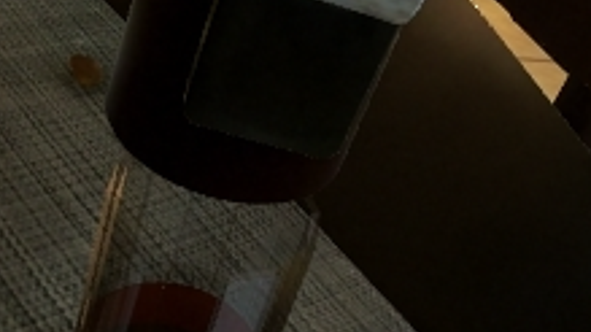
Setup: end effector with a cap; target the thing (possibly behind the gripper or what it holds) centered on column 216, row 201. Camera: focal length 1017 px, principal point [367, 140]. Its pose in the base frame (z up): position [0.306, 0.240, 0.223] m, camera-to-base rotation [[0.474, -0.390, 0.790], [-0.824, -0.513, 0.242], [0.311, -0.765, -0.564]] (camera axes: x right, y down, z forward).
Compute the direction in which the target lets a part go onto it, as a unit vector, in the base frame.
[0.00, 0.00, -1.00]
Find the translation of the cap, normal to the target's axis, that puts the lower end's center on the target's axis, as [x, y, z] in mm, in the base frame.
[-10.8, -7.5, 0.0]
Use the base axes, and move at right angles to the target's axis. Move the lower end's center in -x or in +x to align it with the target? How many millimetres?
-x, 11 mm
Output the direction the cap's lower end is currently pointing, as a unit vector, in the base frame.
[-0.01, 0.01, -1.00]
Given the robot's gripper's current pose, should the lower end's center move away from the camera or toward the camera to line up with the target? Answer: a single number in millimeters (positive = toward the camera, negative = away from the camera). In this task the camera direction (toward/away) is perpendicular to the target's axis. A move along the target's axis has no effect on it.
+13
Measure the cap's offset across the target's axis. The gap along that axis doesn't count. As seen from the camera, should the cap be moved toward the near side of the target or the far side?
near
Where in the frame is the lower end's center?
[227, 123]
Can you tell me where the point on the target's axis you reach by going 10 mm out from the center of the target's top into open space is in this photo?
[232, 152]
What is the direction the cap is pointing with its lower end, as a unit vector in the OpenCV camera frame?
[-0.33, 0.76, 0.56]
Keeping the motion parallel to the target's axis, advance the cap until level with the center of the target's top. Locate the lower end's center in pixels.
[220, 148]
